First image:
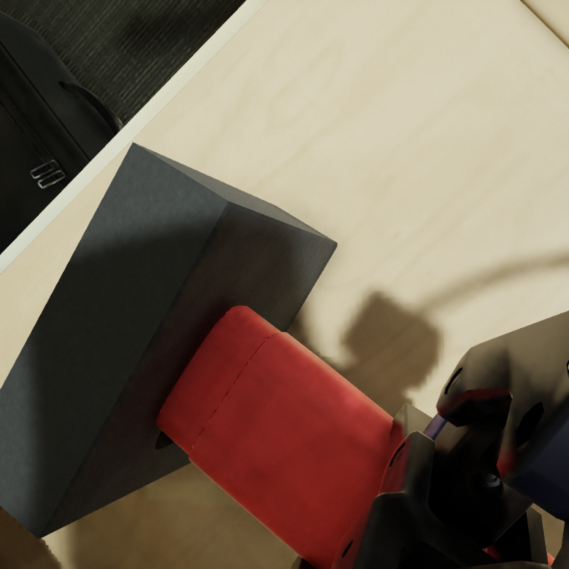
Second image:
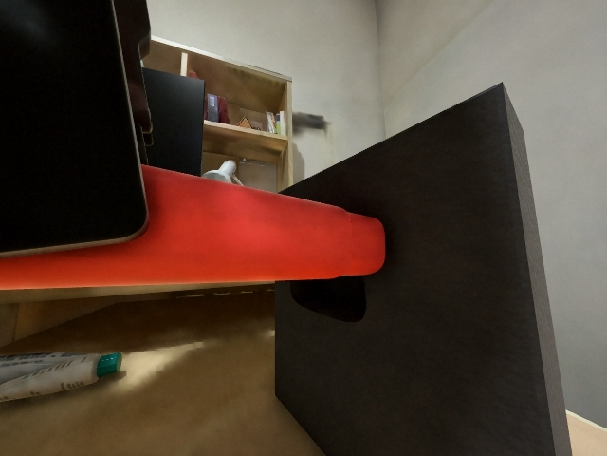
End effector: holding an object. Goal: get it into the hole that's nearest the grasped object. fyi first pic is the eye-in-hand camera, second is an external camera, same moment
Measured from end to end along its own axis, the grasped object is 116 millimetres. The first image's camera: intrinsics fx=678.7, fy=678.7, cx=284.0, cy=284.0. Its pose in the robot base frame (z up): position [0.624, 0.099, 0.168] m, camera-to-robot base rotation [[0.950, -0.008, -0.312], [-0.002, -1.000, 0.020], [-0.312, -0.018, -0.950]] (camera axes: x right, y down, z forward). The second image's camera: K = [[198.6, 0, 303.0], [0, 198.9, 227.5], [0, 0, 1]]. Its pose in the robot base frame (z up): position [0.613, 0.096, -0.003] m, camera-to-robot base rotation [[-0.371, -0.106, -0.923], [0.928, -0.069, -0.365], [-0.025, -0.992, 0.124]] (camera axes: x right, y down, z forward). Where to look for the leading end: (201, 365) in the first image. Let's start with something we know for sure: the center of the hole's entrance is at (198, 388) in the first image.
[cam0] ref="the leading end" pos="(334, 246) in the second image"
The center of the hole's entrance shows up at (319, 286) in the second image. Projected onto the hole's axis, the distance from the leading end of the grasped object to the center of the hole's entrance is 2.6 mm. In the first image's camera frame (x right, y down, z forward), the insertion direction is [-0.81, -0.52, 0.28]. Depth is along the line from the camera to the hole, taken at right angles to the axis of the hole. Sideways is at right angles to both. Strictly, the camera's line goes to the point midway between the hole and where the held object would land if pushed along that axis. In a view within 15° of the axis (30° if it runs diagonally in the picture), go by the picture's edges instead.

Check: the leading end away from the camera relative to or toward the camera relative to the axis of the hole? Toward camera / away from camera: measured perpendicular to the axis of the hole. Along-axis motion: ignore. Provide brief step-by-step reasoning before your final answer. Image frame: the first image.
The first image: leading end at (201, 365), hole at (198, 388)
The second image: leading end at (334, 246), hole at (319, 286)
Let g be the gap along the axis, d the offset away from the first image's camera, and s the offset downward in the first image
s ≈ -5.9 mm
In the first image it looks -2.9 mm out along the axis: 0.96 g + 0.29 d = -2.9
In the second image it looks -12.5 mm across the axis (down is positive): 0.85 d - 0.53 s = -12.5
Solving: g = 2.5 mm, d = -18.4 mm
=> toward
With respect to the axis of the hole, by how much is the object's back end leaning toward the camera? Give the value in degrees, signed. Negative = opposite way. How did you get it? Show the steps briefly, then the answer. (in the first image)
If it were straight, the object would be seen about 72° from end-on
It's seen about 70° from end-on
Its back end leans 72 - 70 = 2° toward the camera, so its leading end points away from the camera
=> 2
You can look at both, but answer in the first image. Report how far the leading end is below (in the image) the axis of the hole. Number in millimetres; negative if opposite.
-5.9
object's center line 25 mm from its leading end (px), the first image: (270, 422)
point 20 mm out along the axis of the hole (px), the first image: (251, 427)
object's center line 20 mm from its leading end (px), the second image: (283, 242)
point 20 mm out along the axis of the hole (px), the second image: (274, 294)
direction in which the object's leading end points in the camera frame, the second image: [0.84, 0.11, 0.54]
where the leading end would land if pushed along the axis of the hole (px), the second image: (339, 246)
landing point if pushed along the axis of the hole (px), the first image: (194, 359)
